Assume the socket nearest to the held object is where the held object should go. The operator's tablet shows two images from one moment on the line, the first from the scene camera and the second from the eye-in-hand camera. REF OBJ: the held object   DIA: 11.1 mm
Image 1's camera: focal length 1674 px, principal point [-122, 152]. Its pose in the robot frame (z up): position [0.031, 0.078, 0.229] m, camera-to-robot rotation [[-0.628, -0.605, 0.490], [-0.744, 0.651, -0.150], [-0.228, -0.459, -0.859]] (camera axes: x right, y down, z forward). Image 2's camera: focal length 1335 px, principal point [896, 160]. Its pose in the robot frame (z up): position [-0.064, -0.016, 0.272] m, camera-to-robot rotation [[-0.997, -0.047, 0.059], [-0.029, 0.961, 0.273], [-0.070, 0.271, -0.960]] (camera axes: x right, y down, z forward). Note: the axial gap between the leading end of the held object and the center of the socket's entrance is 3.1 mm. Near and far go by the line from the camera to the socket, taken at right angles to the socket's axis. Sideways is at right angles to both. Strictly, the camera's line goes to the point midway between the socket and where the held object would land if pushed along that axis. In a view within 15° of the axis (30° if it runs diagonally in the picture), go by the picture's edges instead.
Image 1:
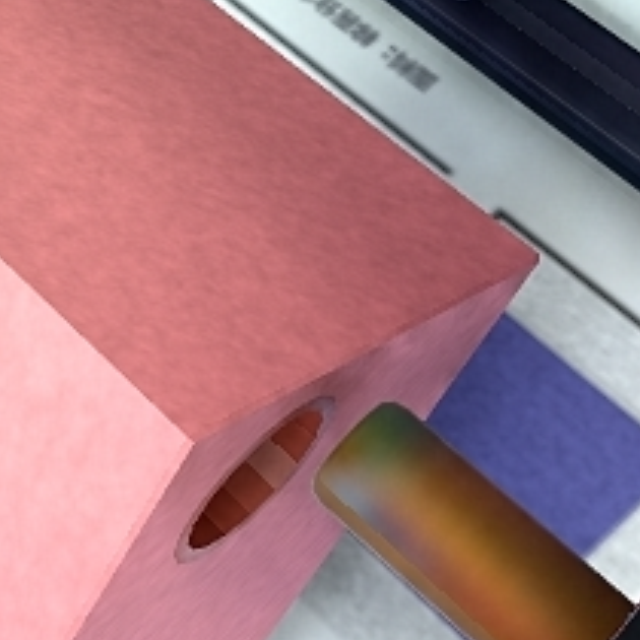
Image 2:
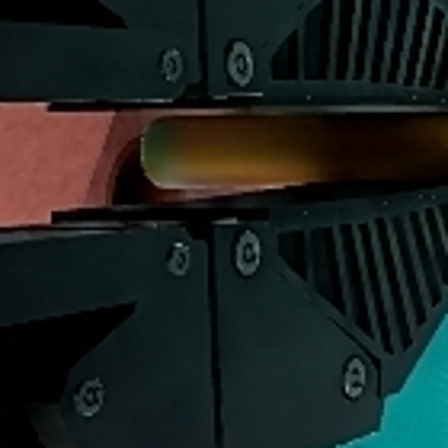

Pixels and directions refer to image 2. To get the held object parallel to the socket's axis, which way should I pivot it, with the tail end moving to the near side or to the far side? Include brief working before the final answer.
Leading end at [154, 152]
30 mm back along its center line: [354, 147]
If it were straight, that would be at [344, 161]
The difference has a component of 10.1 px to the far side
At about 3.05 px/mm, that's 10.1 / 3.05 = 3.3 mm
Its tail end leans asin(3.3 / 30) = 6° that way, so its leading end points to the near side
So: near side

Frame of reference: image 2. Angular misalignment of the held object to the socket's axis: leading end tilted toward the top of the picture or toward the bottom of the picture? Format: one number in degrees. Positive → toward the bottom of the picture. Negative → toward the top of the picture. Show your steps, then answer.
Leading end at [154, 152]
30 mm back along its center line: [354, 147]
If it were straight, that would be at [344, 161]
The difference has a component of 14.7 px toward the top of the picture
At about 6.52 px/mm, that's 14.7 / 6.52 = 2.3 mm
Its tail end leans asin(2.3 / 30) = 4° that way, so its leading end points toward the bottom of the picture
So: 4

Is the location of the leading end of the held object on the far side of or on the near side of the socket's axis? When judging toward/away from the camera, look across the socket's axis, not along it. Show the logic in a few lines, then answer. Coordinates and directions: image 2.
Image 2: leading end at [154, 152], socket at [147, 197]
Image 1: leading end at [345, 439], socket at [256, 480]
Let g be the gap along the axis, d the offset away from image 2's camera, and s the offset downward in image 2
s ≈ -7.0 mm
In image 2 it looks 0.5 mm out along the axis: 0.84 g + 0.54 d + 0.01 s = 0.5
In image 1 it looks -7.9 mm across the axis (down is positive): 0.48 d + 0.88 s = -7.9
Solving: g = 3.0 mm, d = -3.6 mm
So: near side
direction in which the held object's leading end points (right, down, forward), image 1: [-0.68, -0.63, 0.37]
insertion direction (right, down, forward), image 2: [-1.00, -0.05, 0.06]
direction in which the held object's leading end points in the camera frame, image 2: [-1.00, 0.02, -0.05]
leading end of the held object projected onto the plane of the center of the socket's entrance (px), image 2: [135, 151]
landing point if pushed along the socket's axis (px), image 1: [318, 415]
